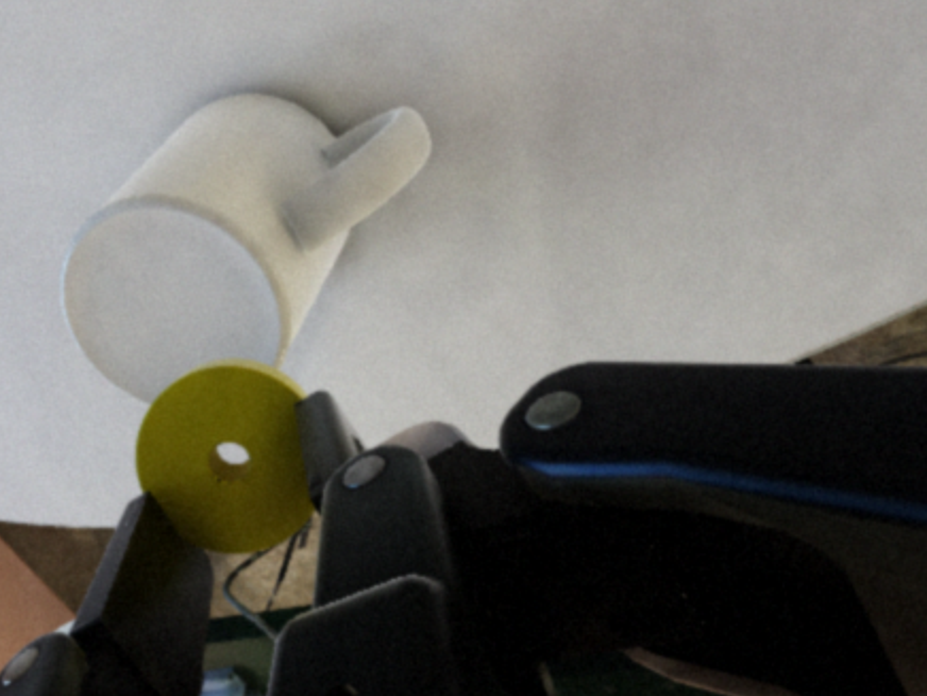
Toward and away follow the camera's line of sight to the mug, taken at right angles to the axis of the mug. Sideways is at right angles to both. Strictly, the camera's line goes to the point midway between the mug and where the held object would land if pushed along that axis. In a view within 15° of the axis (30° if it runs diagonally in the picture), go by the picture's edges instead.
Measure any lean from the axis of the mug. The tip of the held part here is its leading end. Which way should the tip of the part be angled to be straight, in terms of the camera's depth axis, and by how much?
Toward the camera, 25°

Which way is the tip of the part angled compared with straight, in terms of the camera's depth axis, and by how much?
Away from the camera, 25°

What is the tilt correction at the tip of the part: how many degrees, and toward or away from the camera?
25° toward the camera

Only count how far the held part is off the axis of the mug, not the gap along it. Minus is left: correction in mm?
-27.2 mm

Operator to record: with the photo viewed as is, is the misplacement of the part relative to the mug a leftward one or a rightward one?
Rightward
